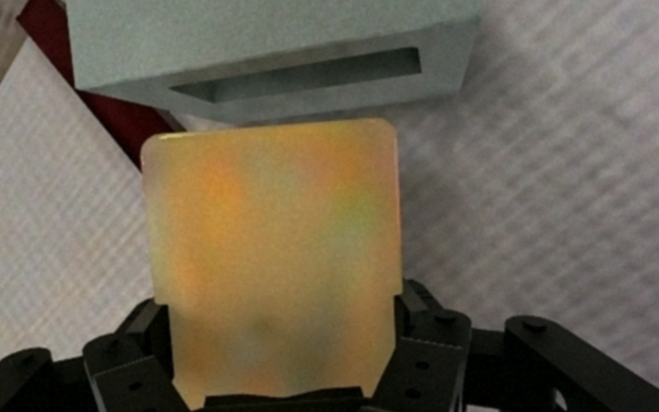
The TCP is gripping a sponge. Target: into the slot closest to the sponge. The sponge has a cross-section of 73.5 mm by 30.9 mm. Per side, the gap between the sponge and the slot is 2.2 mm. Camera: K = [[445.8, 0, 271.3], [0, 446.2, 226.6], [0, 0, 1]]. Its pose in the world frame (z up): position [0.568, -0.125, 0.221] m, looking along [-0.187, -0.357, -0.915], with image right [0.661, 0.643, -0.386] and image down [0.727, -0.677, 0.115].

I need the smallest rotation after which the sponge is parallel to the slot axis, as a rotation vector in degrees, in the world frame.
[0, 0, 1]
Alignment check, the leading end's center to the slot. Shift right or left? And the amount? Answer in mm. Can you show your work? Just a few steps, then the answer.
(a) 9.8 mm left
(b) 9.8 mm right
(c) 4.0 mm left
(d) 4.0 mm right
Leading end at (268, 130), slot at (295, 80)
Gap along the axis ≈ 16.7 mm
Pushed straight in, it lands at (264, 75)
Its miss has a component of 30.7 px left
Scale that way ≈ 3.14 px/mm
Offset = 30.7 / 3.14 = 9.8 mm
Final answer: b
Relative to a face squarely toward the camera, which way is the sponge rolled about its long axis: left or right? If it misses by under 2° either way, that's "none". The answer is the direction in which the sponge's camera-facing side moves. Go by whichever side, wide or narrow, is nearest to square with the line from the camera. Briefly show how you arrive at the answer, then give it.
Across its leading end, its midline runs from (154, 139) to (387, 121)
Square to the camera, that would run from (151, 138) to (385, 122)
So it's rolled about 4° left
Final answer: left
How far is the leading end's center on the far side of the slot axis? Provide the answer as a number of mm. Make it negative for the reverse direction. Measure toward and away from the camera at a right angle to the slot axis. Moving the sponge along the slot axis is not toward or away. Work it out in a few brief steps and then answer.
Leading end at (268, 130), slot at (295, 80)
Gap along the axis ≈ 16.7 mm
Pushed straight in, it lands at (264, 75)
Its miss has a component of 7.3 px toward the camera
Scale that way ≈ 0.74 px/mm
Offset = 7.3 / 0.74 = 9.9 mm
Final answer: -9.9
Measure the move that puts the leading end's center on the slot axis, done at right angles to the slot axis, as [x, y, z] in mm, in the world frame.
[3.7, 4.2, -12.7]
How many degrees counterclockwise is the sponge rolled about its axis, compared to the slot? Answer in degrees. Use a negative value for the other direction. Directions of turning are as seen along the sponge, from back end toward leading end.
-16
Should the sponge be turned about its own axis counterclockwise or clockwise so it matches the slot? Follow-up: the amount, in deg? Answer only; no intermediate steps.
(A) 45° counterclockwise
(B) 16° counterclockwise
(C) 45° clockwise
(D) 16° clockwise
B
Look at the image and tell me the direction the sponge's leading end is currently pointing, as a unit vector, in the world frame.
[-0.74, 0.67, 0.01]
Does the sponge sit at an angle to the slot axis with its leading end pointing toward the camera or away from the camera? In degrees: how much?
toward, 1°
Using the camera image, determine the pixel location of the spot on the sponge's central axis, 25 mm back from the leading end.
(273, 210)
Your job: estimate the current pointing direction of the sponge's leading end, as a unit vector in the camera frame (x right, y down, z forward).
[-0.07, -0.99, -0.11]
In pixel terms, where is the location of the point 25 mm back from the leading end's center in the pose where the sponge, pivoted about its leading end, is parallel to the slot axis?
(274, 210)
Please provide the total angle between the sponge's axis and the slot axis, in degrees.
1°
